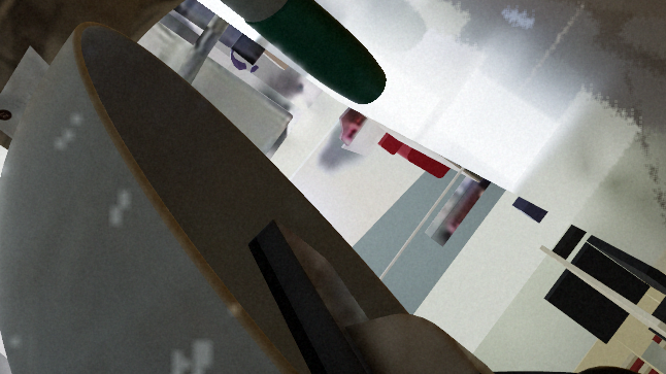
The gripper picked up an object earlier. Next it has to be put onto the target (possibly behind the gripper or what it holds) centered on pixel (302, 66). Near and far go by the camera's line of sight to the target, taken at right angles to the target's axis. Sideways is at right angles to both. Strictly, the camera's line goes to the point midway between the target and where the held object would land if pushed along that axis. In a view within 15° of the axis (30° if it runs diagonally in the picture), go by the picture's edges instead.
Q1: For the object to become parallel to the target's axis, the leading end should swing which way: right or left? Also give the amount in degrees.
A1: left, 8°
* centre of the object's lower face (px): (277, 203)
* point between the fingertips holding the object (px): (127, 337)
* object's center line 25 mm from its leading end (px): (224, 257)
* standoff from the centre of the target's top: 41.5 mm
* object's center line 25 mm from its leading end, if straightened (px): (232, 265)
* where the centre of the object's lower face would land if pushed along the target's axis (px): (352, 101)
